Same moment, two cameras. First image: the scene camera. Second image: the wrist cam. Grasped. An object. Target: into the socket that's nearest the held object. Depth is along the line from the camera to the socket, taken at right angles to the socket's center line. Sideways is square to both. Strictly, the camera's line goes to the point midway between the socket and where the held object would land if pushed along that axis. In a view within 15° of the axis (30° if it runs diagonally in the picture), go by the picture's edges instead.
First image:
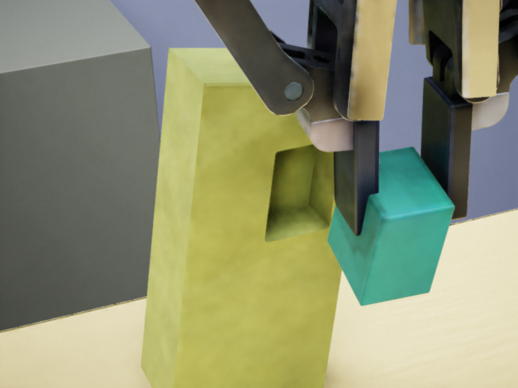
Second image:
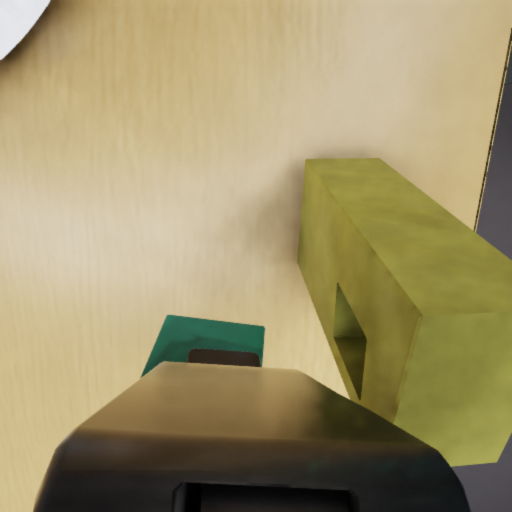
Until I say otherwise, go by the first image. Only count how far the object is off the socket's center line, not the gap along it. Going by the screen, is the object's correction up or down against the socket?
The correction is down on the screen.
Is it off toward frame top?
Yes
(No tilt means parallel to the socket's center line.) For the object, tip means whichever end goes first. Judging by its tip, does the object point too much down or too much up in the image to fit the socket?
up
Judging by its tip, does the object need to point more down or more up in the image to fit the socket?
down
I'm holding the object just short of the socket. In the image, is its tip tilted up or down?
Up
